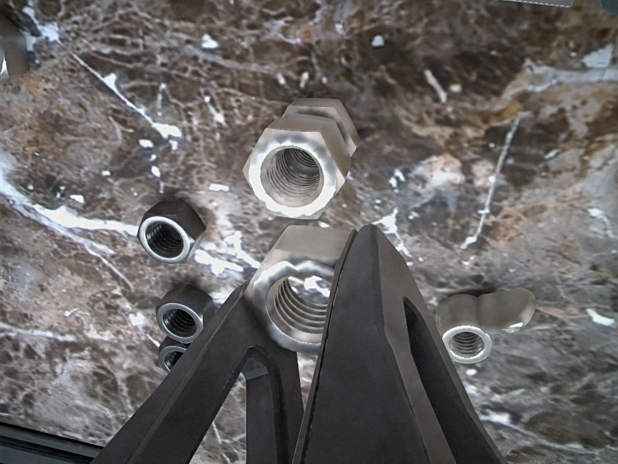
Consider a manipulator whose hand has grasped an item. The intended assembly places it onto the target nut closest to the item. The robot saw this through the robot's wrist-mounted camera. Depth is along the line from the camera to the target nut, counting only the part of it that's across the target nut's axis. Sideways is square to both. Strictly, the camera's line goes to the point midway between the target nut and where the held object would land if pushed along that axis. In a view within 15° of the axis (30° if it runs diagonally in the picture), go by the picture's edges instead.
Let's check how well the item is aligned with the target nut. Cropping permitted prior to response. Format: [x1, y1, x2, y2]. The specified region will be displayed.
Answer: [180, 10, 490, 320]
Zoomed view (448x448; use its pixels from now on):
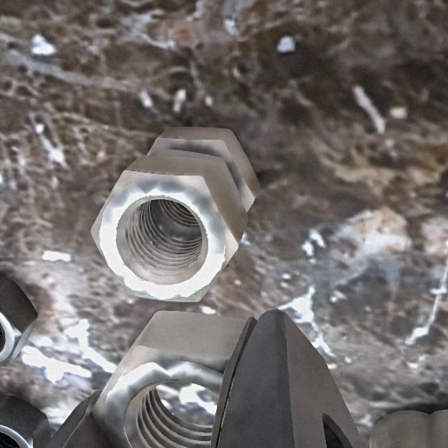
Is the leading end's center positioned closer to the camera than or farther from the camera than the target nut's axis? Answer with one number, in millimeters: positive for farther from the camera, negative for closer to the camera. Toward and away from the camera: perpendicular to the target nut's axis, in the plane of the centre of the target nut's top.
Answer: +6.3
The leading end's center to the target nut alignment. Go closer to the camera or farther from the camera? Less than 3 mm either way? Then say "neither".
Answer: closer
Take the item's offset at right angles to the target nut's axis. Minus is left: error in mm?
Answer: 16.1 mm
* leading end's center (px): (202, 382)
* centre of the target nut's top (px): (160, 241)
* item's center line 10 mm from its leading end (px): (187, 422)
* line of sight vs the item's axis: 35°
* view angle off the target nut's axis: 26°
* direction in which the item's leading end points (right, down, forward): [0.22, -0.46, 0.86]
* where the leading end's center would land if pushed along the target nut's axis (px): (228, 309)
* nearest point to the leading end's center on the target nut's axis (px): (120, 301)
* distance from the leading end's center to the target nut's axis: 17.3 mm
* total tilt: 1°
